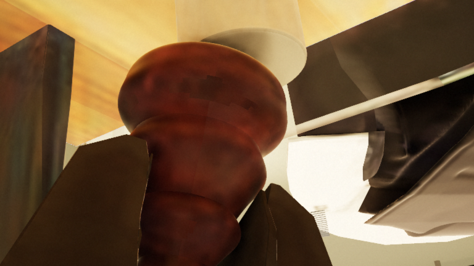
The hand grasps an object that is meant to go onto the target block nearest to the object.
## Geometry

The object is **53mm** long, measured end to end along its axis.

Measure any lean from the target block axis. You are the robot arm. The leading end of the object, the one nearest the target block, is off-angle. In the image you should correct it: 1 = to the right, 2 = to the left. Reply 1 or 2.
2
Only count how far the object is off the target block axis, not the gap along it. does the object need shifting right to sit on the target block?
yes
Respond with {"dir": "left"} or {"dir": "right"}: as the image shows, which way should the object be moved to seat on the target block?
{"dir": "right"}
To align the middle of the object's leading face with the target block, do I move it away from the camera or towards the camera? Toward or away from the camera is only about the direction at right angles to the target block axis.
away
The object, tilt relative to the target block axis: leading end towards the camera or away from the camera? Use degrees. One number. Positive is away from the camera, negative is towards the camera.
7
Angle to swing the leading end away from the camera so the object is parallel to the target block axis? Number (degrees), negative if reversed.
-7
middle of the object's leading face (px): (208, 85)
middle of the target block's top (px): (243, 68)
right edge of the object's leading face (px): (281, 90)
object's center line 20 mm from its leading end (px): (192, 171)
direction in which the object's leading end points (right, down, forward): [0.12, -0.85, 0.52]
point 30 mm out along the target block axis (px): (259, 196)
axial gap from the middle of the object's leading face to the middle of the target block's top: 7 mm
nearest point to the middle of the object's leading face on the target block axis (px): (247, 97)
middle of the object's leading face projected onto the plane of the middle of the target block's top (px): (205, 55)
